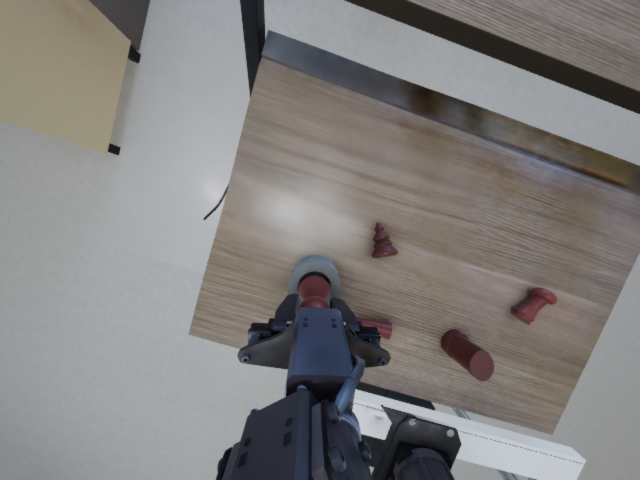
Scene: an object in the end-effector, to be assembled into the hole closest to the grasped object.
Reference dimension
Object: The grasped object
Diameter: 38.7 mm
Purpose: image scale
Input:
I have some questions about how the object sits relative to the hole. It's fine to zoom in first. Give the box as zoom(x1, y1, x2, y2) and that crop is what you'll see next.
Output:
zoom(260, 210, 360, 310)
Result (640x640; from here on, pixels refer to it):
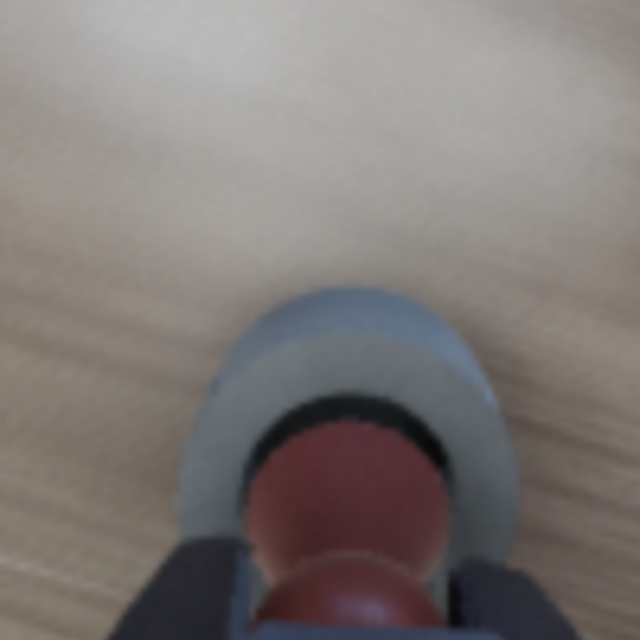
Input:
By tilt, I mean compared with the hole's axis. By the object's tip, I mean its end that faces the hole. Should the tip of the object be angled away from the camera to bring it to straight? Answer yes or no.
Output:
yes
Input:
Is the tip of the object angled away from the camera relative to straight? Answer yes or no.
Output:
no
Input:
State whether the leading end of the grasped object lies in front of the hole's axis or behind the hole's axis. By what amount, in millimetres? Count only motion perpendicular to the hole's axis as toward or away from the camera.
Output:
0.1 mm in front
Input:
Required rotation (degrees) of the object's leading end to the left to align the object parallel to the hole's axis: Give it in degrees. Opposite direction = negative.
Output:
0
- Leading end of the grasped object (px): (348, 514)
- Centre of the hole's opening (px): (348, 500)
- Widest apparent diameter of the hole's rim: 219 px
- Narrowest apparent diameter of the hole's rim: 211 px
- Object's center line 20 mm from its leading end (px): (347, 562)
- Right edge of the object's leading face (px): (448, 516)
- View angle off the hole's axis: 20 deg
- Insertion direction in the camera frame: [-0.02, -0.10, 0.99]
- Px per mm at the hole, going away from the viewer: 4.9
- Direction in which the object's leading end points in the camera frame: [-0.02, -0.16, 0.99]
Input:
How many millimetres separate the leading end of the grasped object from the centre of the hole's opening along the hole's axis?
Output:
Hard to tell from this far: about 0 to 22 mm. A closer look would settle it.
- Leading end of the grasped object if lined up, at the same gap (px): (348, 515)
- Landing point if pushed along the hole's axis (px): (348, 499)
